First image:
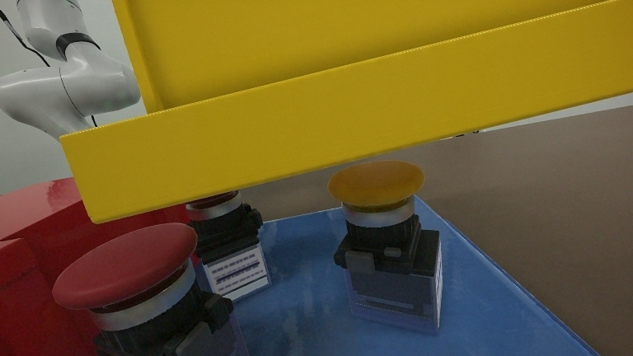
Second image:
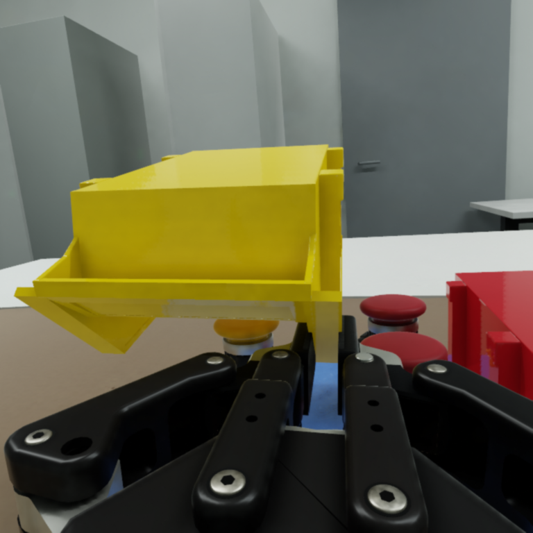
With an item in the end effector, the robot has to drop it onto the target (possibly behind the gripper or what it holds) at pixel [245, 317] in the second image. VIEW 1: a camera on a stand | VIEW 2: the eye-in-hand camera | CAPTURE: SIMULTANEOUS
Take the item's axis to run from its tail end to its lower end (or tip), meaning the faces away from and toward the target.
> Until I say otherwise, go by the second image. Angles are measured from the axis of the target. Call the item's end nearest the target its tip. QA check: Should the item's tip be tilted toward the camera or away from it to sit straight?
The tip should be tilted 10° toward the camera.
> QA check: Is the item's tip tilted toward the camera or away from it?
The tip is tilted 10° away from the camera.
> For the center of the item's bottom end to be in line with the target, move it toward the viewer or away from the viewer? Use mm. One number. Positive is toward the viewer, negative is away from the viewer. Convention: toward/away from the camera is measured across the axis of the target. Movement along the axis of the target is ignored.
+0.2
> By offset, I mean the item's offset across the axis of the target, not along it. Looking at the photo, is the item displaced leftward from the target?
No
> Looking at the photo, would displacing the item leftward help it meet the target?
Yes
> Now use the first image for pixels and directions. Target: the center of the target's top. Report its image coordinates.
(373, 171)
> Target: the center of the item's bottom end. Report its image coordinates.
(362, 136)
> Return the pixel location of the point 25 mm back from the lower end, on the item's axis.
(348, 72)
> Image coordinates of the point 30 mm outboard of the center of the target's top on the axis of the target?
(363, 97)
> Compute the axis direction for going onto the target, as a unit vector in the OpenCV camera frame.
[0.18, 0.93, 0.31]
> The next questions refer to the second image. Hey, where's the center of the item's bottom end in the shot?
(248, 292)
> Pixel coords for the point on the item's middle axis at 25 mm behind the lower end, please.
(244, 252)
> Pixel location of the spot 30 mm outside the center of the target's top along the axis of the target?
(241, 268)
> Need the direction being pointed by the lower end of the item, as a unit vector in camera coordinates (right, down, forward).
[0.06, 0.93, 0.36]
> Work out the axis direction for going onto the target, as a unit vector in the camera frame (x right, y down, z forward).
[0.08, 0.98, 0.19]
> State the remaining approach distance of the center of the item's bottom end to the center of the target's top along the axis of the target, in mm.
15.4 mm
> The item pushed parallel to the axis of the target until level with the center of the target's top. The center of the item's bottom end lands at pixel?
(250, 316)
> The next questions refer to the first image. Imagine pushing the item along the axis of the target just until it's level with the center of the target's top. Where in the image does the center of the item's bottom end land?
(367, 173)
